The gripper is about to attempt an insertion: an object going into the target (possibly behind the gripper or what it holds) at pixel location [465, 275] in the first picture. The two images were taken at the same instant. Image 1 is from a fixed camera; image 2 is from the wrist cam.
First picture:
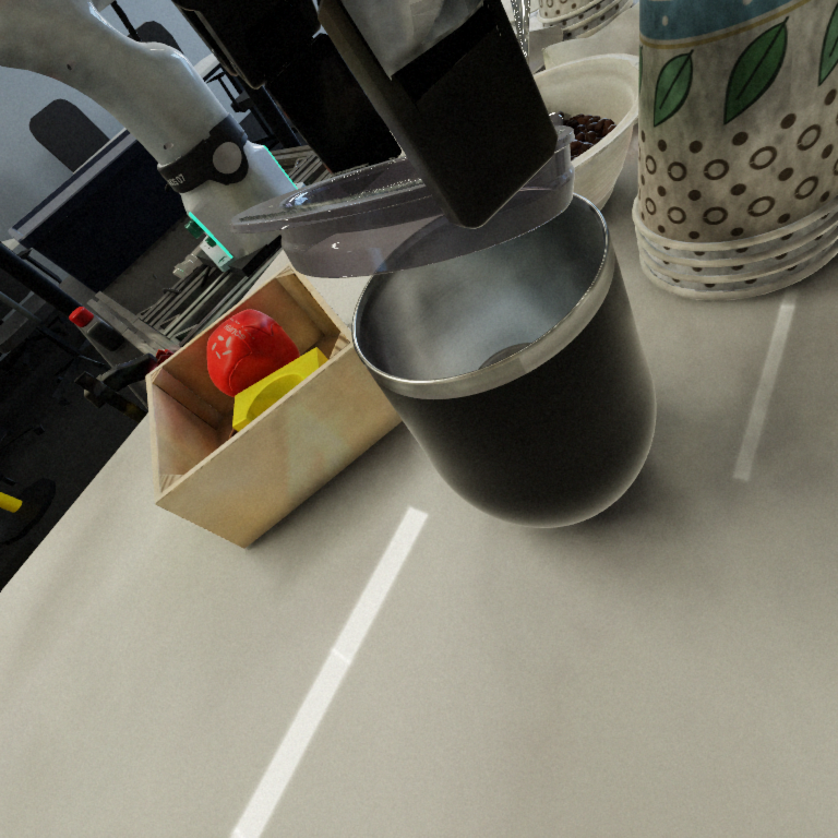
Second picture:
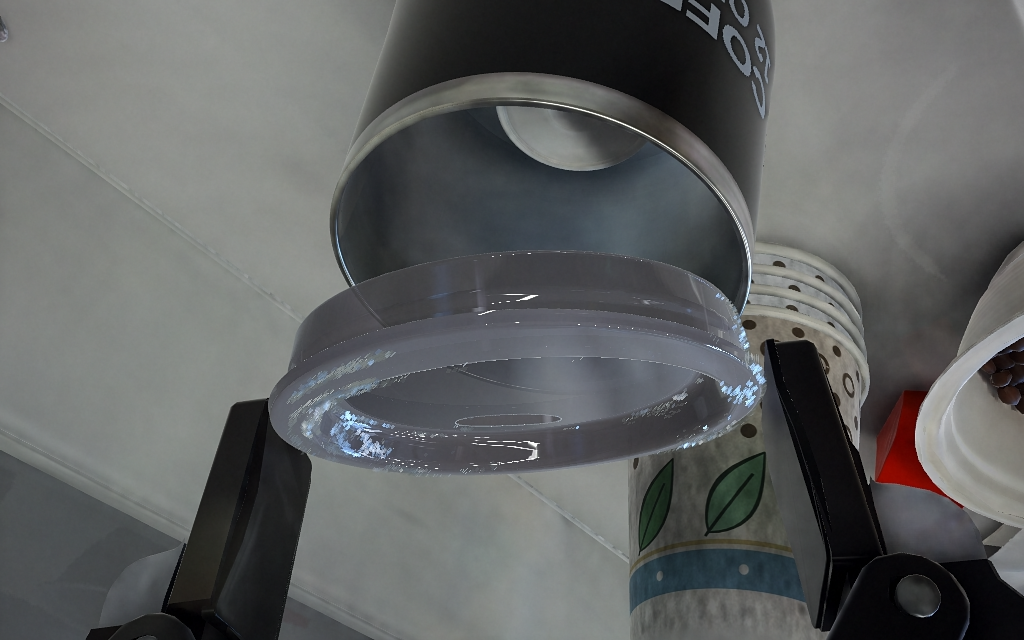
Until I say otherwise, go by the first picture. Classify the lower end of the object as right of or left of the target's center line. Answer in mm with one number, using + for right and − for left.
-4.0
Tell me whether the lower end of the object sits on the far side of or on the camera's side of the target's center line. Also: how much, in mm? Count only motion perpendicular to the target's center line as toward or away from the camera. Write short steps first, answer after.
The first picture: leading end at (425, 228), target at (465, 275)
The second picture: leading end at (516, 342), target at (534, 274)
Let g be the gap along the axis, d the offset away from the first picture's camera, and s the offset to the right in the first picture
s ≈ -4.0 mm
In the first picture it looks 15.9 mm out along the axis: 0.83 g + 0.55 d + 0.01 s = 15.9
In the second picture it looks -0.6 mm across the axis (right is positive): 1.0 d + 0.02 s = -0.6
Solving: g = 19.5 mm, d = -0.5 mm
Answer: camera's side, 0.5 mm
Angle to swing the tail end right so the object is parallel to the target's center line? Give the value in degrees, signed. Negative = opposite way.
-16
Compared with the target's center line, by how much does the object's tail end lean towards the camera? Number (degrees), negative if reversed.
-15
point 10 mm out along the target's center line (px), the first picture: (452, 248)
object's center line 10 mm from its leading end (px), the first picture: (417, 187)
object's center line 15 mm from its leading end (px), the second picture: (522, 428)
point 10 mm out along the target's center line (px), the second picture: (525, 314)
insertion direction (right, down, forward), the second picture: [0.17, -0.77, 0.62]
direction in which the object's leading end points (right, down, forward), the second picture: [-0.06, -0.93, 0.36]
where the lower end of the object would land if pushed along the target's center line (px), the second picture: (534, 259)
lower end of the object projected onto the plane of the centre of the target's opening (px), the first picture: (454, 283)
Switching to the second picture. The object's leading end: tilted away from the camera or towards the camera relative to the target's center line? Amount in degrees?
towards, 16 deg
